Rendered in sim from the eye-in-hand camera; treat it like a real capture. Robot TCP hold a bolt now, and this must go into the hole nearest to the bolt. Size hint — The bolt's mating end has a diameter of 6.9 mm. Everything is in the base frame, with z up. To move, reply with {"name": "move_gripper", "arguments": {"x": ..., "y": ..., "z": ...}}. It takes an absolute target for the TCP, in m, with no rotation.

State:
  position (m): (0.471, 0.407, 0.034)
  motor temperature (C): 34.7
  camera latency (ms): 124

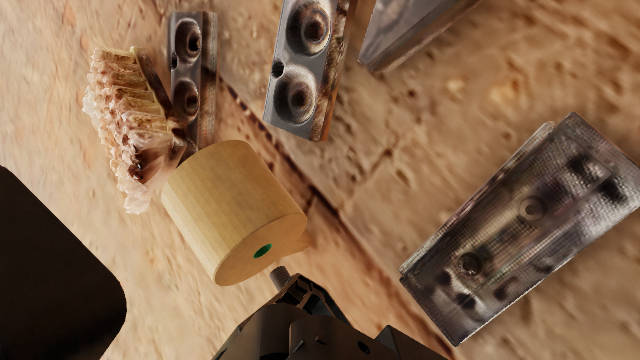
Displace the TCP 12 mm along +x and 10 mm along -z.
{"name": "move_gripper", "arguments": {"x": 0.483, "y": 0.407, "z": 0.024}}
